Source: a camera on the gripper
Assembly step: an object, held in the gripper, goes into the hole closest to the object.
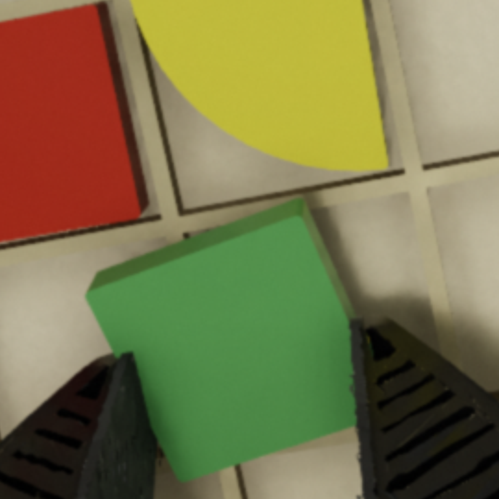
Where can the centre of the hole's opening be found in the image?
[317, 321]

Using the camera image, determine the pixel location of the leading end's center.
[242, 331]

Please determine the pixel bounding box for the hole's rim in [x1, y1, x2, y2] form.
[181, 190, 453, 447]

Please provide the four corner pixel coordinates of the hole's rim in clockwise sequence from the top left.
[181, 231], [409, 190], [453, 411], [229, 447]

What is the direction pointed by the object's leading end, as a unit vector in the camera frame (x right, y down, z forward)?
[0.06, -0.26, 0.96]

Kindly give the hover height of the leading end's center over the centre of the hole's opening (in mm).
6.3 mm

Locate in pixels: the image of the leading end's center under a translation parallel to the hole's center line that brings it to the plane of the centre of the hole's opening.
[249, 312]

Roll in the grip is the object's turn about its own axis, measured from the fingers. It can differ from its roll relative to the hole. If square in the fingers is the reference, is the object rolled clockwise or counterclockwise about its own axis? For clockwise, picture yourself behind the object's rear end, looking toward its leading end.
counterclockwise

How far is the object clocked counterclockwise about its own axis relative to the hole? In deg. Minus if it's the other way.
+10

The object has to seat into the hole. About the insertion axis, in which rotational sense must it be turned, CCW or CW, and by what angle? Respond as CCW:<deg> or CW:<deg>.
CW:10

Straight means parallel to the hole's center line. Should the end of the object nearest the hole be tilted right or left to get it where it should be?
right

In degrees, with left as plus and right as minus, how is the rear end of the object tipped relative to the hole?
-4°

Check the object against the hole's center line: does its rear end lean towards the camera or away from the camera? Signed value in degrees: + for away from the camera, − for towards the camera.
+8

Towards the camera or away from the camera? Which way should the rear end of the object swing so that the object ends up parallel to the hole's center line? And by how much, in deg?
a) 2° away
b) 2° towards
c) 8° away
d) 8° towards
d

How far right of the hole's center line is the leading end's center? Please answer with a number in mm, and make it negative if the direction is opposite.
-8.3

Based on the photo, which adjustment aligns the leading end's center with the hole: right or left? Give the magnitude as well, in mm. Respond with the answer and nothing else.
right, 8.3 mm

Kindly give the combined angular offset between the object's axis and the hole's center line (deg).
9°
